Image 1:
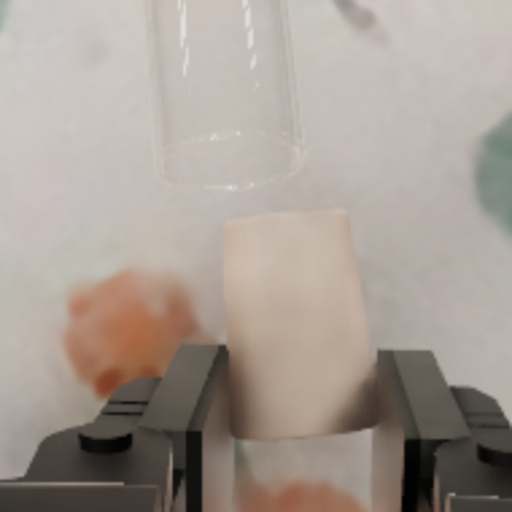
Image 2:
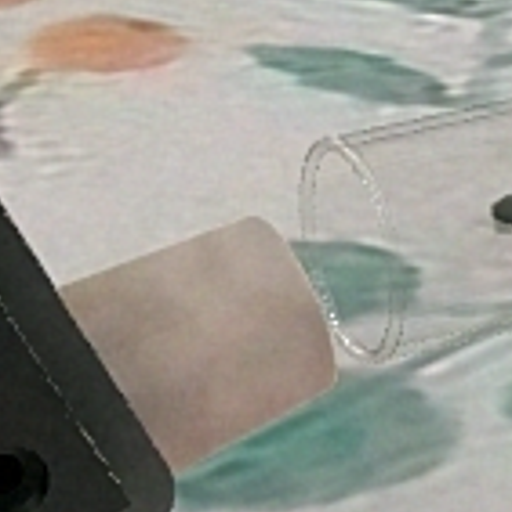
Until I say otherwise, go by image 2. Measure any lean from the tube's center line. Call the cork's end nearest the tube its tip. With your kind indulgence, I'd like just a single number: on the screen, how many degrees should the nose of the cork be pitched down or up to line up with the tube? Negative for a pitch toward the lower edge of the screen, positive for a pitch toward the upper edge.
-12°
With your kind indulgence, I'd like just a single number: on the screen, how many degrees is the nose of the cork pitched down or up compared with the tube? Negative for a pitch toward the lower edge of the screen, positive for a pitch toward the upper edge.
+12°
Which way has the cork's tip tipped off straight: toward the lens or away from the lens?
Toward the lens, by 6°.
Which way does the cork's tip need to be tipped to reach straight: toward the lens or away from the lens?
Away from the lens, by 6°.
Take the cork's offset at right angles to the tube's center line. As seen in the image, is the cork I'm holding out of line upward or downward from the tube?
downward
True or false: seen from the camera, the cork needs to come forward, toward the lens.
False
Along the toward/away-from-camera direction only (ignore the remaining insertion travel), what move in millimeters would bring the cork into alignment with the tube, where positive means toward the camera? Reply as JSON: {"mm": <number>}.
{"mm": -5}
